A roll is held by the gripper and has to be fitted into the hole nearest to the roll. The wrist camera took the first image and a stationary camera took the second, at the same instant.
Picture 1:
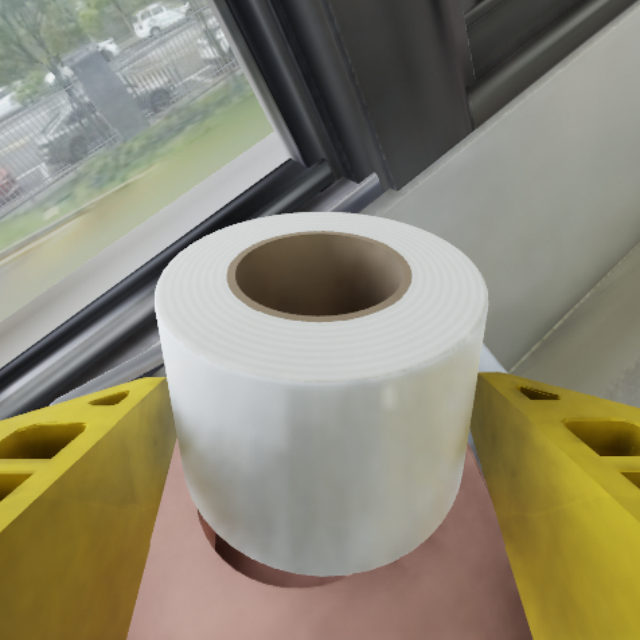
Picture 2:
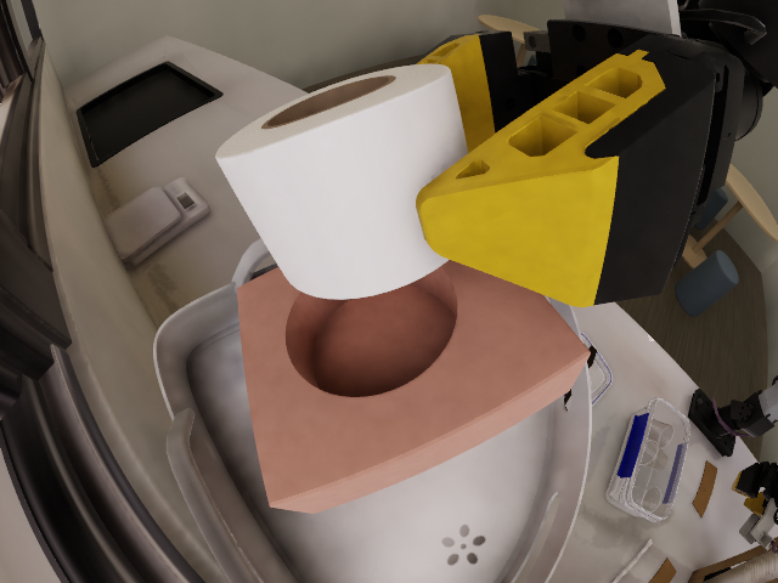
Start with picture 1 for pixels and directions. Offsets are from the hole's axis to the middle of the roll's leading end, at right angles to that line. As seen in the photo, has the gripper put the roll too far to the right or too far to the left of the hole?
It has put it too far to the right.
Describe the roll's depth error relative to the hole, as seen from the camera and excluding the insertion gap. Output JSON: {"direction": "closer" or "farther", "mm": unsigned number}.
{"direction": "closer", "mm": 15}
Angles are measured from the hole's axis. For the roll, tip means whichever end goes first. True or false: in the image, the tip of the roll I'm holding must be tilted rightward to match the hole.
True
